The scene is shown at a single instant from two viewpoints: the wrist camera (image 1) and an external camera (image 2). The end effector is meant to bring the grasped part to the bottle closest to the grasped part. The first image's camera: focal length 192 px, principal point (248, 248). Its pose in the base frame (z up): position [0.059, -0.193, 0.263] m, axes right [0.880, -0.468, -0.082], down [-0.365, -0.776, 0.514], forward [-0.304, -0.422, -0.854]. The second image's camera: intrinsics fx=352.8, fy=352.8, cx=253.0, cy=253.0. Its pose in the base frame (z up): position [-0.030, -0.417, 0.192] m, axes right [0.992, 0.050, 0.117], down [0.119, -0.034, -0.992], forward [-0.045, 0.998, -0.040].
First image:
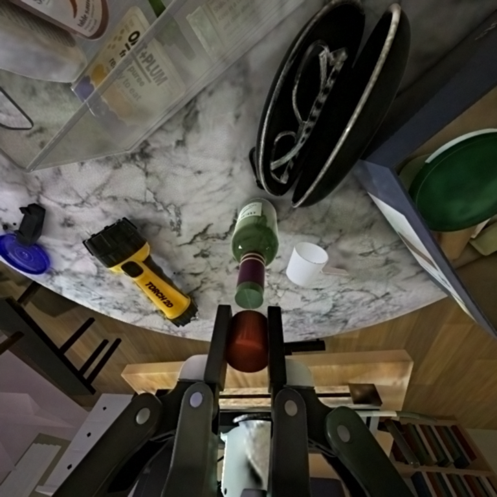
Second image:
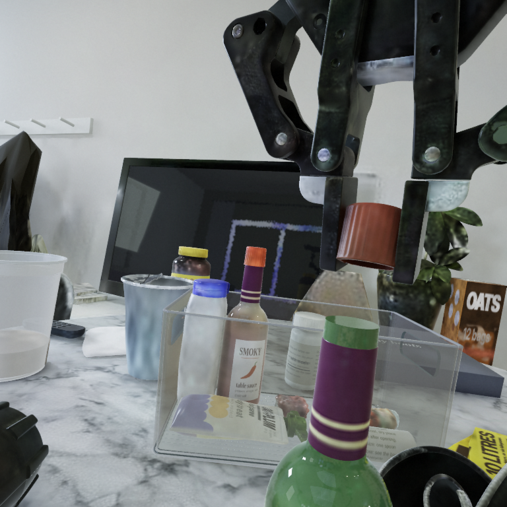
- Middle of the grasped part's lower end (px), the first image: (249, 325)
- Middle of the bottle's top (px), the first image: (248, 299)
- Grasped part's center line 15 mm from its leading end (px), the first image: (248, 346)
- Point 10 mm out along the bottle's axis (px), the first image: (247, 310)
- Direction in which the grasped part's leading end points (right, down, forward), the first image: [0.06, -0.38, 0.92]
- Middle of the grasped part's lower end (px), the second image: (366, 264)
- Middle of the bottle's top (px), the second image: (352, 321)
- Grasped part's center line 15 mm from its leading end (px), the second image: (373, 227)
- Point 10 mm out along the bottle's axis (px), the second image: (355, 296)
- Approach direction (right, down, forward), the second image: [-0.12, 0.99, 0.04]
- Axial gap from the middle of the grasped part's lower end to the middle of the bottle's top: 22.6 mm
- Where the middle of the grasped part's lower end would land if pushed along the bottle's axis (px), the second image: (359, 322)
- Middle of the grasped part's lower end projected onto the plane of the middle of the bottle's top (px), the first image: (252, 297)

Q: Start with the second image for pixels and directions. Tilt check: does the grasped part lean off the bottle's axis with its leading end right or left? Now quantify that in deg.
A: 3 degrees left

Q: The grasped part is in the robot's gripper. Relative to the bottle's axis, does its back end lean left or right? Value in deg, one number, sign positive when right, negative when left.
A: 3

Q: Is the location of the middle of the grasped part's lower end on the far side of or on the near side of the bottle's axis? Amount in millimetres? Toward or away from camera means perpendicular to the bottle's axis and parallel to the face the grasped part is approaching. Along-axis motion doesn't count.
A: 1.4 mm to the far side

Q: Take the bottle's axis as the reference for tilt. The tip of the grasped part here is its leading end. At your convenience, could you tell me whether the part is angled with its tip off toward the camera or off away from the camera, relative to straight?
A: Toward
